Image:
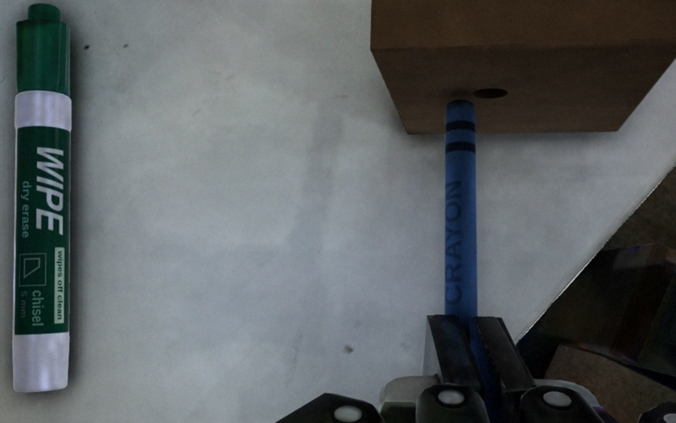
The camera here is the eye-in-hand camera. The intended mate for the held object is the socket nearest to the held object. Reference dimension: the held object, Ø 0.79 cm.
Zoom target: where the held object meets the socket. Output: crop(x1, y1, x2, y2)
crop(380, 50, 570, 240)
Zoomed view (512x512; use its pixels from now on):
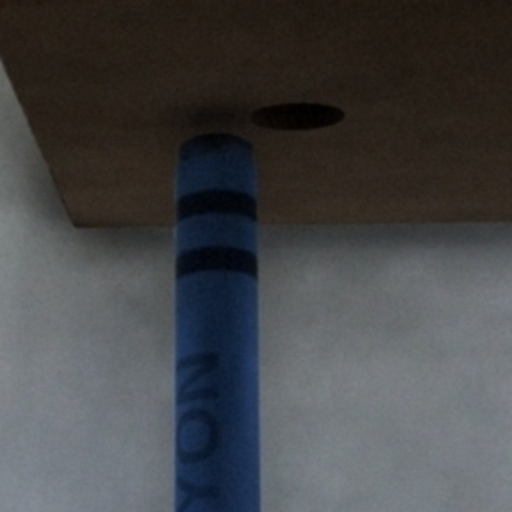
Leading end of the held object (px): [215, 147]
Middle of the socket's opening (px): [296, 117]
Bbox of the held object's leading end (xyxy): [177, 130, 254, 163]
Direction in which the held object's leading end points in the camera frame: [0.04, -0.96, 0.29]
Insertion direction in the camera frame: [0.03, -0.99, 0.12]
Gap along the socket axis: 2.8 mm
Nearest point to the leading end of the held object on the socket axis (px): [296, 145]
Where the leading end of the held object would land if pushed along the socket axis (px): [215, 118]

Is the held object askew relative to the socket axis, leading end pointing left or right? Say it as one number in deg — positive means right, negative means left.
-1

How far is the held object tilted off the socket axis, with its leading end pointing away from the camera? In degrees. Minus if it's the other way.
10

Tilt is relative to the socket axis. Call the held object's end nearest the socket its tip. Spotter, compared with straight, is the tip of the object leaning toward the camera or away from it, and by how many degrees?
Away from the camera, 10°

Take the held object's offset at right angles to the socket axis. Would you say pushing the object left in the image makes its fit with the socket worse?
Yes

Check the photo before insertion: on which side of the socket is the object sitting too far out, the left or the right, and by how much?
The left, 7.7 mm

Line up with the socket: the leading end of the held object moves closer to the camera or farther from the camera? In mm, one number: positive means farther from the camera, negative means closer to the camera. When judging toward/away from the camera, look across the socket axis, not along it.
0.0
